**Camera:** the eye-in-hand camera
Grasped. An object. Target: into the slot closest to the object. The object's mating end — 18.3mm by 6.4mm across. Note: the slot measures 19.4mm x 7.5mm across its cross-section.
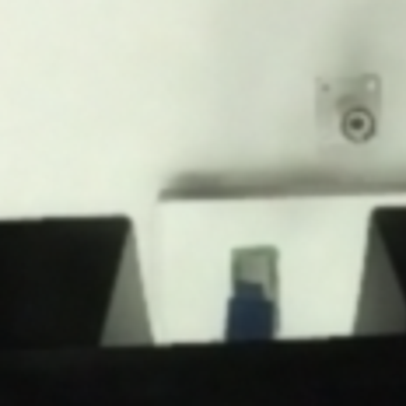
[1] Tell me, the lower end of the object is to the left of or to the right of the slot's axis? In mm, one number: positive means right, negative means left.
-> -3.2

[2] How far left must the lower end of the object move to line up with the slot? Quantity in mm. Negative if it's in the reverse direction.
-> -3.2

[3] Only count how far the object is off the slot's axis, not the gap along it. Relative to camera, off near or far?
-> Near

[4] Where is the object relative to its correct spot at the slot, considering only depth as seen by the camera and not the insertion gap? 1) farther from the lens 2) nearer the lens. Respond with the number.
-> 2

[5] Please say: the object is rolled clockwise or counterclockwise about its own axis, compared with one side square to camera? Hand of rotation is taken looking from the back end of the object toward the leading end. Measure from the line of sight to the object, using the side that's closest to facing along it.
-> clockwise

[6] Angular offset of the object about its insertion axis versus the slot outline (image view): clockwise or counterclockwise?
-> clockwise

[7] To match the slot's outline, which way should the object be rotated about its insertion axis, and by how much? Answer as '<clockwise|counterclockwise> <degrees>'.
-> counterclockwise 8

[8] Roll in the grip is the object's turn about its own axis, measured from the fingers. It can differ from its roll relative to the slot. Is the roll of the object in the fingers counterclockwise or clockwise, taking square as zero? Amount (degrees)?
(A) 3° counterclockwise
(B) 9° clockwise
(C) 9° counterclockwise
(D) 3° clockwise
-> B
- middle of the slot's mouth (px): (255, 291)
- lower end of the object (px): (243, 322)
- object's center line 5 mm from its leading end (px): (244, 335)
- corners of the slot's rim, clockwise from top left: (240, 255), (269, 254), (271, 327), (242, 328)
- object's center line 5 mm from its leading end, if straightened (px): (244, 335)
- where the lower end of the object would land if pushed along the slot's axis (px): (241, 259)
